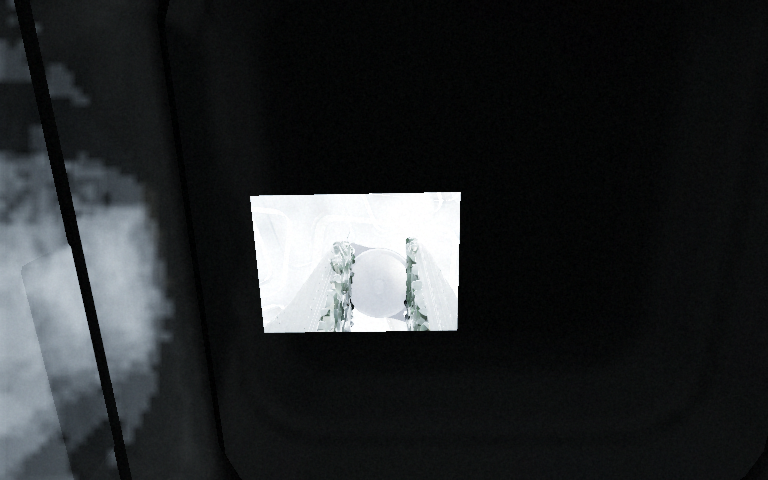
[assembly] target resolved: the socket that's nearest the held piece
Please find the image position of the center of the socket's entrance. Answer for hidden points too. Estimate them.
[382, 264]
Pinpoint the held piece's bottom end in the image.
[379, 281]
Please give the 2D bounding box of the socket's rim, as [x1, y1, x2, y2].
[305, 211, 460, 319]
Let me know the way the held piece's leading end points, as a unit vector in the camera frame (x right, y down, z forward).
[0.00, -0.09, 1.00]
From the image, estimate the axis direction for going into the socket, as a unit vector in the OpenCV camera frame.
[0.08, 0.05, 1.00]
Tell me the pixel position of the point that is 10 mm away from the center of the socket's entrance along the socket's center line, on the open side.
[379, 265]
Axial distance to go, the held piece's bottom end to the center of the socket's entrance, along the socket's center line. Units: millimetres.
Hard to tell from nearly end-on: probably 2 to 17 mm. A side view would help.
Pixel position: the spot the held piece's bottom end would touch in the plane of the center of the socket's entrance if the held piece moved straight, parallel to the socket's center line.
[381, 280]
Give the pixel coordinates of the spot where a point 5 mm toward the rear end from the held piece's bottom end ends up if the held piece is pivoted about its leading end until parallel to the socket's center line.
[377, 281]
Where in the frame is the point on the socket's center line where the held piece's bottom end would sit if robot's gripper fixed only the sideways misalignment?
[380, 264]
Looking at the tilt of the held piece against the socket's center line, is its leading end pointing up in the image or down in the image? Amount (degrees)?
up, 8°
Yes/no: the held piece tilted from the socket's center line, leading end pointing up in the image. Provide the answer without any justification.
yes
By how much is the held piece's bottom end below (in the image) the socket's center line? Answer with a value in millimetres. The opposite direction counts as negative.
4
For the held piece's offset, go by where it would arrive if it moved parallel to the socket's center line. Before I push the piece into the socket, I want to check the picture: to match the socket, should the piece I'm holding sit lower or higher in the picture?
higher
